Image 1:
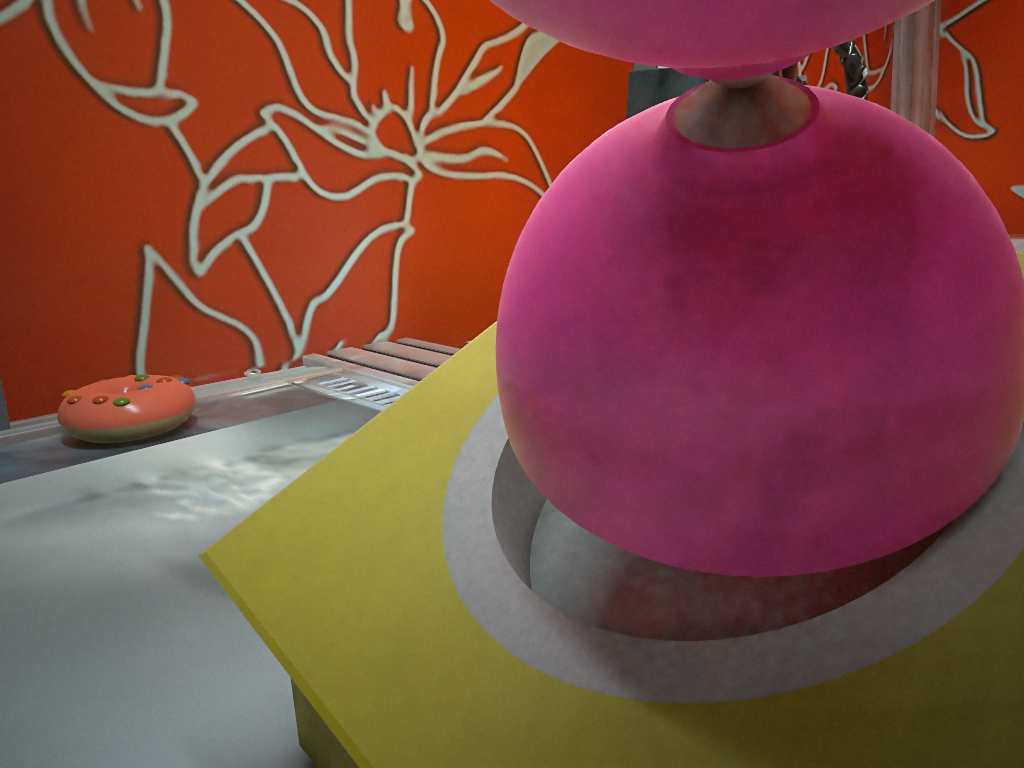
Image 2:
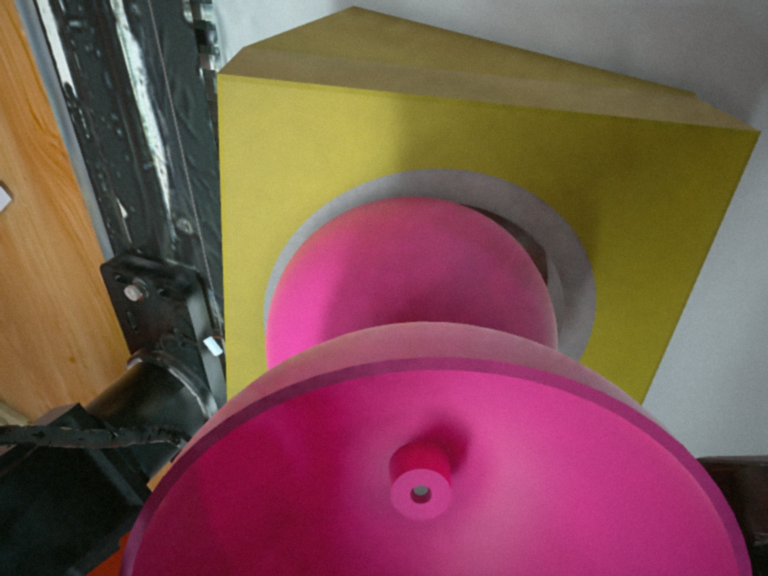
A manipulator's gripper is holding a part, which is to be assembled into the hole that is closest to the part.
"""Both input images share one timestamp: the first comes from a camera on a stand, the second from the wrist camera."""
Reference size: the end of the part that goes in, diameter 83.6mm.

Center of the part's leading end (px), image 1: [746, 365]
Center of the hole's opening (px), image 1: [716, 435]
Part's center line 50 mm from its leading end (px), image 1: [740, 93]
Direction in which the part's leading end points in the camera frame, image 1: [0.19, 0.70, 0.69]
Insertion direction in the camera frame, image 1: [0.36, 0.75, 0.56]
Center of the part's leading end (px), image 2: [409, 336]
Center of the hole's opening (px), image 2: [429, 326]
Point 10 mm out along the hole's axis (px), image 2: [432, 345]
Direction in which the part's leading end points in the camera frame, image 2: [0.01, -0.31, 0.95]
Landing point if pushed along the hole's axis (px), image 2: [407, 315]
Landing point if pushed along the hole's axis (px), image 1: [761, 414]
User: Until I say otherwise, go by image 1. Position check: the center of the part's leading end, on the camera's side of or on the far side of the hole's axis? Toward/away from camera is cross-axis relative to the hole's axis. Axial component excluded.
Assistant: Far side
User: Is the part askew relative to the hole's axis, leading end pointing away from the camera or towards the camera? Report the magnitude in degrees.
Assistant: Away, 8 degrees
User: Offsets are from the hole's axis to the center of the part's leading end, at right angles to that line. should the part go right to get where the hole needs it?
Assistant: no
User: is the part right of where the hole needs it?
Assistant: yes
